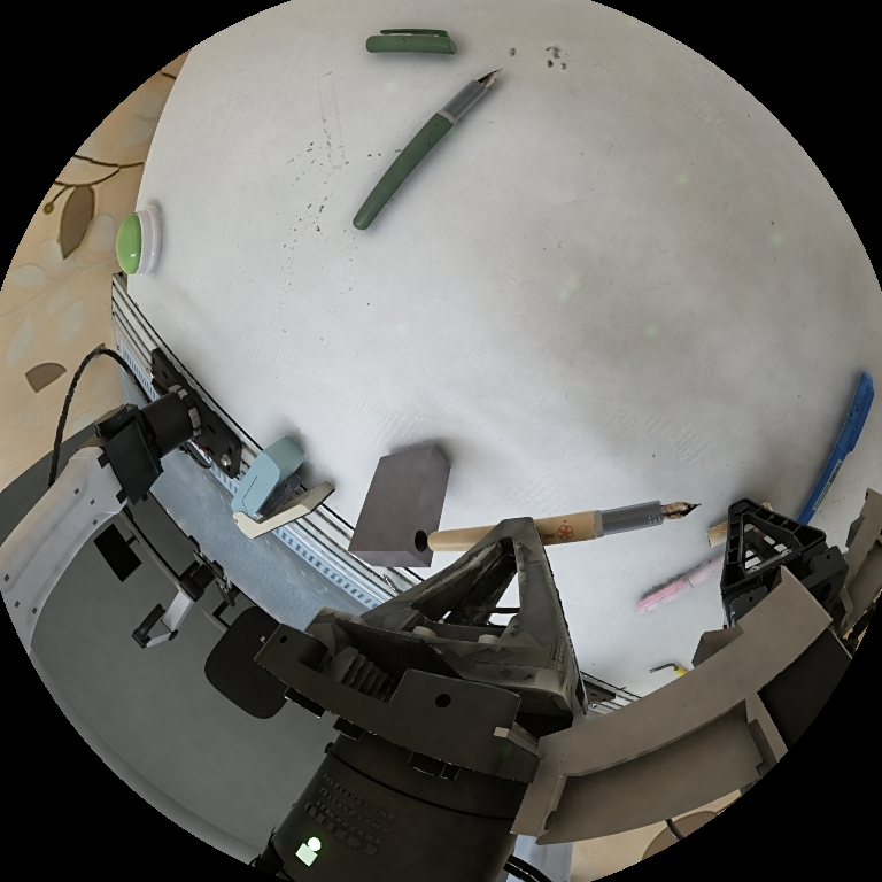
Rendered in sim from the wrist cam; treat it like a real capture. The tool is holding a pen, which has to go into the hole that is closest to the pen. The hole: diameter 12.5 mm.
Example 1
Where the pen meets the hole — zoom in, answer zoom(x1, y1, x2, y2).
zoom(340, 480, 490, 630)
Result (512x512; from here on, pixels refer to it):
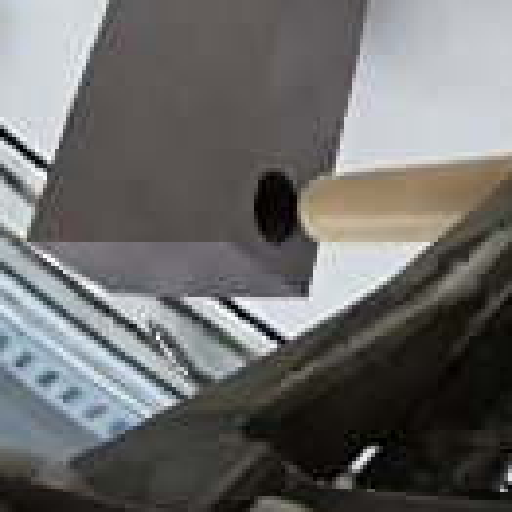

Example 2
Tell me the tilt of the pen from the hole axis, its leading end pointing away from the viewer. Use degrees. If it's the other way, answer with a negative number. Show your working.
Leading end at [307, 210]
20 mm back along its center line: [426, 203]
If it were straight, that would be at [427, 203]
The difference has a component of 0.6 px toward the viewer
At about 3.24 px/mm, that's 0.6 / 3.24 = 0.2 mm
Its back end leans asin(0.2 / 20) = 1° that way, so its leading end points away from the viewer
=> 1

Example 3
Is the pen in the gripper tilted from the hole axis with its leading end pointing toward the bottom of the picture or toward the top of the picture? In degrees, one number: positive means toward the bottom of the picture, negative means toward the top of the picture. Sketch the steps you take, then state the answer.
Leading end at [307, 210]
20 mm back along its center line: [426, 203]
If it were straight, that would be at [427, 203]
The difference has a component of 0.4 px toward the top of the picture
At about 7.05 px/mm, that's 0.4 / 7.05 = 0.1 mm
Its back end leans asin(0.1 / 20) = 0° that way
=> 0

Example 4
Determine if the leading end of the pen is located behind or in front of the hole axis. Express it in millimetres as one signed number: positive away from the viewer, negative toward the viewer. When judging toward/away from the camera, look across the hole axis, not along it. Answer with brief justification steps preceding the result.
Leading end at [307, 210], hole at [276, 207]
Gap along the axis ≈ 11.6 mm
Pushed straight in, it lands at [244, 213]
Its miss has a component of 32.3 px toward the viewer
Scale that way ≈ 3.68 px/mm
Offset = 32.3 / 3.68 = 8.8 mm
=> -8.8
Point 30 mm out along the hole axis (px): [444, 197]
